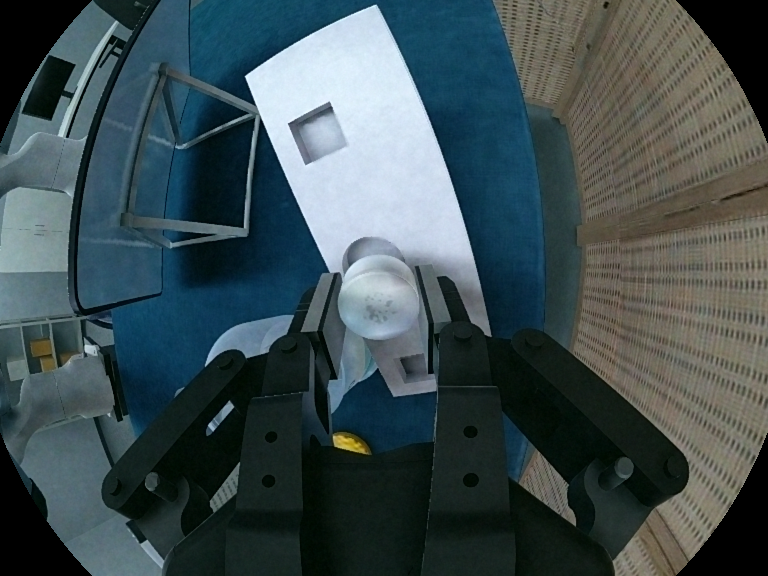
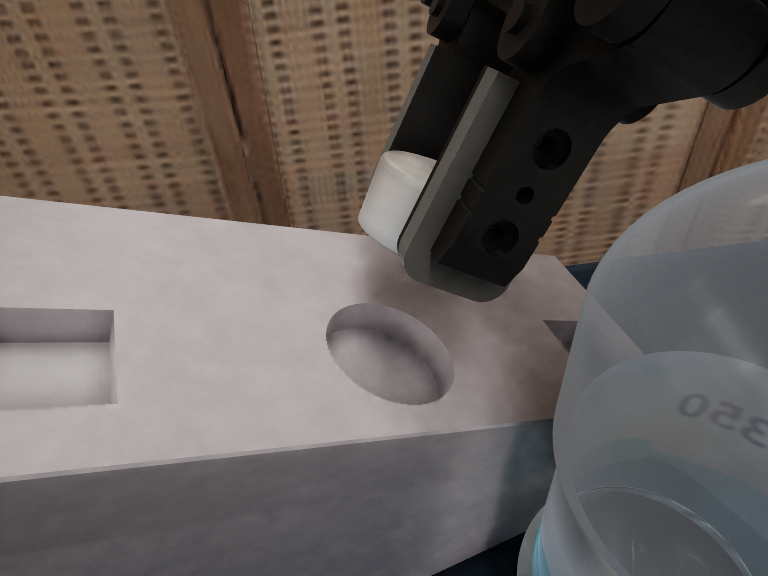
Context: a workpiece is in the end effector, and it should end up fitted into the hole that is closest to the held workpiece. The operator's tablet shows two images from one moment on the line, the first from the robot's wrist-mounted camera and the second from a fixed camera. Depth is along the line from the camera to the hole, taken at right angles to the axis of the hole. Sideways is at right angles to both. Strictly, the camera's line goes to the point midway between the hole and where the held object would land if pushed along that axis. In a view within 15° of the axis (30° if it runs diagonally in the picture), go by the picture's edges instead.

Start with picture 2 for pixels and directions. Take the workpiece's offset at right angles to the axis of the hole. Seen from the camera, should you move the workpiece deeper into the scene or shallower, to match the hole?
Shallower

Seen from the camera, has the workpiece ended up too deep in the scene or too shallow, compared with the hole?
Too deep

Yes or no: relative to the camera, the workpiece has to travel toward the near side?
Yes

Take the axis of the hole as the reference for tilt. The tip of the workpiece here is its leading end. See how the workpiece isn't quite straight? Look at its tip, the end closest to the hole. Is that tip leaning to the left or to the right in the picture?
Right

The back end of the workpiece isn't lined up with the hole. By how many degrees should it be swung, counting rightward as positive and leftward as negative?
+3°

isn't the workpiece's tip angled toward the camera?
yes

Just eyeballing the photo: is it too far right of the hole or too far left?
It's too far left.
